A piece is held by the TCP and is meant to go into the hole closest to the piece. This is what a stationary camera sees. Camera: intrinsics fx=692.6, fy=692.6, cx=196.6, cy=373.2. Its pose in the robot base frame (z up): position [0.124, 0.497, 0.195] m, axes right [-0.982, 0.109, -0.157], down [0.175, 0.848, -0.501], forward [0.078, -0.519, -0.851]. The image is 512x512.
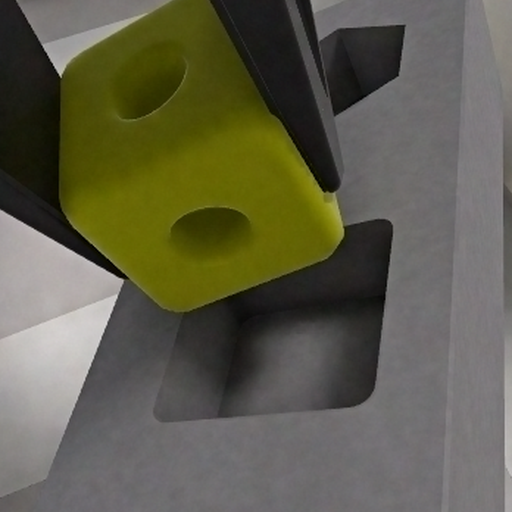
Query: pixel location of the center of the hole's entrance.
[271, 319]

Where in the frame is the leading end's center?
[245, 216]

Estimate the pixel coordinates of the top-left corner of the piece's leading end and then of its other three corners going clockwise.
[162, 185], [316, 114], [350, 255], [172, 322]

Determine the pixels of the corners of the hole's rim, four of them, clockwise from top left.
[201, 258], [395, 214], [373, 405], [148, 424]

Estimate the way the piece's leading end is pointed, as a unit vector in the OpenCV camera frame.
[0.47, 0.39, 0.79]

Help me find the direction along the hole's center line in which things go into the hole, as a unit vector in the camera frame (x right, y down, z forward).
[0.48, 0.58, 0.66]

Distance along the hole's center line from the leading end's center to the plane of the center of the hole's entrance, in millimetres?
5.2 mm

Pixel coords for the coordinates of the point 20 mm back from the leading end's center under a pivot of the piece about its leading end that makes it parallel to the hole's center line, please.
[190, 124]

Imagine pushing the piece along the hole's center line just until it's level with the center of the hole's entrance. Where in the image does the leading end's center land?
[258, 237]

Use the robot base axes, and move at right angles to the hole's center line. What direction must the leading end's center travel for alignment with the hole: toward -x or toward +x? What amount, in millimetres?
+x, 0.7 mm

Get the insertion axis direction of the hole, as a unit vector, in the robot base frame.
[-0.32, 0.20, -0.93]

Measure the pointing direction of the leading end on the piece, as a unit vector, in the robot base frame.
[-0.34, -0.02, -0.94]

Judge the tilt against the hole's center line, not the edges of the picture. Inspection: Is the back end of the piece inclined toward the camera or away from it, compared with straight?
The back end is inclined 12.2° toward the camera.

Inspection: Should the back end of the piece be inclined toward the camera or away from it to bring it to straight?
The back end should be inclined 12.2° away from the camera.

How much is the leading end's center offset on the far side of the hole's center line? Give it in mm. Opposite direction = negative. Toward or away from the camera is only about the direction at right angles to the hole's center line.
+20.9

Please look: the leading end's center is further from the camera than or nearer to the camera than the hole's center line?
Further

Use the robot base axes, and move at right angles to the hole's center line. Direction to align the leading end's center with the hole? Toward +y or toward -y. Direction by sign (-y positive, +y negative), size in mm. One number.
-21.1

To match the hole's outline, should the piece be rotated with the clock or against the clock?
with

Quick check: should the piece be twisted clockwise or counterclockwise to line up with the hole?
clockwise
